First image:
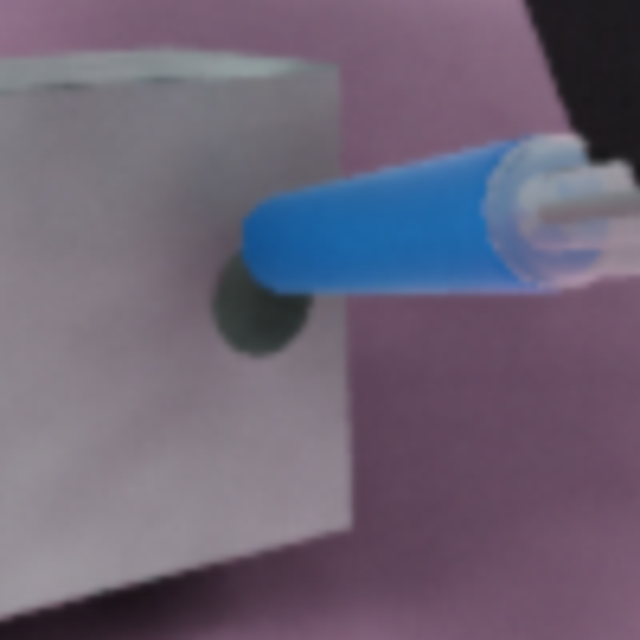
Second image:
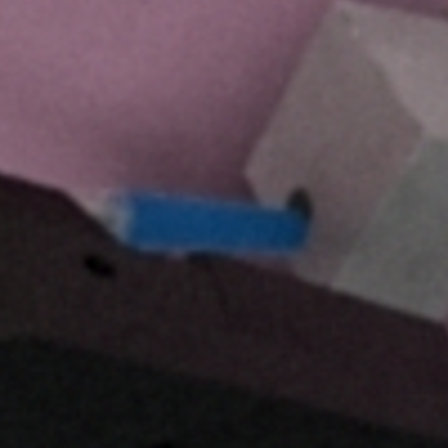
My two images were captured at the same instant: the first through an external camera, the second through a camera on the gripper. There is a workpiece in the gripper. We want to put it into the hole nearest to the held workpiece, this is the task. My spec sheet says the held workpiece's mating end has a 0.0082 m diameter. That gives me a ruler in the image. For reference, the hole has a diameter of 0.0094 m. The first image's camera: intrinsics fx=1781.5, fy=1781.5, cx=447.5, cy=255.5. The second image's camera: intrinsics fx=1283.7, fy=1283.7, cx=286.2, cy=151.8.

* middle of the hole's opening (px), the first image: (263, 298)
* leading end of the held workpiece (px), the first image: (284, 244)
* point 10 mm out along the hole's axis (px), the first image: (332, 319)
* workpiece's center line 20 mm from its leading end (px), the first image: (393, 231)
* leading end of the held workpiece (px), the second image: (294, 232)
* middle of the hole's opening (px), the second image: (297, 212)
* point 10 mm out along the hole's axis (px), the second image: (251, 208)
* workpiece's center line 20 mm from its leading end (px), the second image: (213, 226)
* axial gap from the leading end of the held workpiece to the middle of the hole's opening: 2.4 mm
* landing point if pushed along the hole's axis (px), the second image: (305, 233)
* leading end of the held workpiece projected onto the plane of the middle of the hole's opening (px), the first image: (268, 240)
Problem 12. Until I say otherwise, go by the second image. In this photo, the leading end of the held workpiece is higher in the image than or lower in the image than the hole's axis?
lower
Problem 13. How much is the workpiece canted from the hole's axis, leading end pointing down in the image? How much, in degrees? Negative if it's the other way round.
0
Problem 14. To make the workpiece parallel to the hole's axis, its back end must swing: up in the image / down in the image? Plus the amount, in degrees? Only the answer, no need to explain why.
0°
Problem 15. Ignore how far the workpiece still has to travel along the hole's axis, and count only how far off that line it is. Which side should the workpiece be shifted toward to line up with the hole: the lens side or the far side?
the far side
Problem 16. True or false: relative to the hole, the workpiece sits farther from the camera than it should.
False
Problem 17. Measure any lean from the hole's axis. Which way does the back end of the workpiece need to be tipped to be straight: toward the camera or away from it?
The back end needs to be tipped away from the camera.
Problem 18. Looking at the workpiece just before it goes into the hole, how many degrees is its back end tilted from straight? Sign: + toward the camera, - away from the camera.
+14°
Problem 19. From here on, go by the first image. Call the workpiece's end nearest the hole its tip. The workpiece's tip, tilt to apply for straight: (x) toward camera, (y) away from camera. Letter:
x
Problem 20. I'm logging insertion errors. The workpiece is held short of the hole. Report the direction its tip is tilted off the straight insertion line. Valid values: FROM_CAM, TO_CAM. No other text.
FROM_CAM
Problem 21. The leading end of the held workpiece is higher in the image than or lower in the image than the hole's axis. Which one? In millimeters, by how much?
4.6 mm higher
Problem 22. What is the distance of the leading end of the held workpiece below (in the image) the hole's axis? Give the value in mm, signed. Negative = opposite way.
-4.6
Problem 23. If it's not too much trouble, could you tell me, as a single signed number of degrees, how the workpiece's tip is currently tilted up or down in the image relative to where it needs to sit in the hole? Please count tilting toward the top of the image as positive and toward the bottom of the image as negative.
-7°
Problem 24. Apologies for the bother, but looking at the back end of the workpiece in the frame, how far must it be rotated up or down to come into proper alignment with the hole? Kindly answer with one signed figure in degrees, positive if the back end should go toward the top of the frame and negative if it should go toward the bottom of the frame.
-7°
